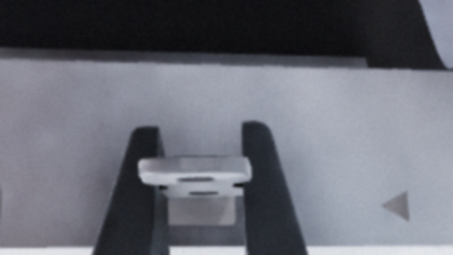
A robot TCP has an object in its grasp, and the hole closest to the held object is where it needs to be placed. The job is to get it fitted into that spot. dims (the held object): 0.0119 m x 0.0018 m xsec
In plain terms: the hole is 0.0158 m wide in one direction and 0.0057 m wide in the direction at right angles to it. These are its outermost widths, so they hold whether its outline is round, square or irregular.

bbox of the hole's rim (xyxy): [123, 186, 235, 224]
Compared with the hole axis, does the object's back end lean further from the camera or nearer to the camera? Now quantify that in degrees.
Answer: nearer, 14°
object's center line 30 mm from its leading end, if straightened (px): (229, 115)
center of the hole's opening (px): (179, 205)
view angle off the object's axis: 4°
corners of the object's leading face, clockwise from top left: (167, 185), (242, 183), (243, 196), (168, 198)
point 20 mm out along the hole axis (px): (190, 162)
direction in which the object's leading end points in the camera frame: [-0.06, 0.11, 0.99]
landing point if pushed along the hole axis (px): (202, 199)
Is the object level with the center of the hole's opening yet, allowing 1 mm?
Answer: no
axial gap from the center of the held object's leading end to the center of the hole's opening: 4.7 mm
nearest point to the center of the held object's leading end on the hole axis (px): (182, 196)
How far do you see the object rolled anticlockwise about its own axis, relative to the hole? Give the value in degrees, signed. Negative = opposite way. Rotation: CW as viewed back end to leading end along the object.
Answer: +1
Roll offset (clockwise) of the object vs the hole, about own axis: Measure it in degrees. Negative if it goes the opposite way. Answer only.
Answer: -1
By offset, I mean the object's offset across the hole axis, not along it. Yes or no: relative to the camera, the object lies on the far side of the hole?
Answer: Yes
